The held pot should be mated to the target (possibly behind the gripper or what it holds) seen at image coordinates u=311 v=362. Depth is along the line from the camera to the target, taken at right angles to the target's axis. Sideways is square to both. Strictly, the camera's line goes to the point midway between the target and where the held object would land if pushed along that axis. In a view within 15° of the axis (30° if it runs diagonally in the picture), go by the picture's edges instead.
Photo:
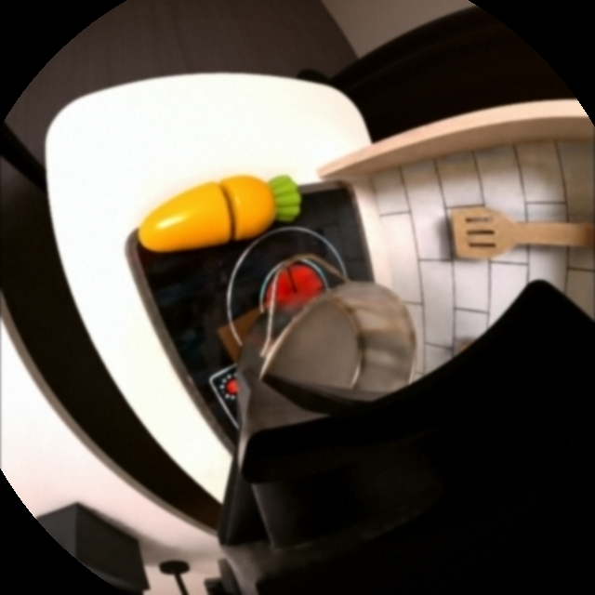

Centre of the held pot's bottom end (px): [307, 364]
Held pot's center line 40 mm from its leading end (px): [343, 383]
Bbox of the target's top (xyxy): [131, 186, 386, 495]
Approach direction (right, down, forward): [-0.56, -0.10, 0.82]
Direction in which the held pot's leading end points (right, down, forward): [-0.50, -0.06, 0.86]
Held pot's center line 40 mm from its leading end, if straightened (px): [346, 385]
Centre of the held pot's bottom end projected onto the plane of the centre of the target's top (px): [293, 357]

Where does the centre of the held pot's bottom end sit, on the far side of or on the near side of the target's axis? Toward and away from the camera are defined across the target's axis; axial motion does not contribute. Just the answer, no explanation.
Near side

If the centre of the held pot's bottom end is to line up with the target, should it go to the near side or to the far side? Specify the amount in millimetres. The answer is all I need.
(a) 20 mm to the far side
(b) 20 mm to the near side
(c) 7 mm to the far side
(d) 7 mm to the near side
a

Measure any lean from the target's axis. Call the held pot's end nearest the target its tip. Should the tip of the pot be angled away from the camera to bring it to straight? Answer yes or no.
no
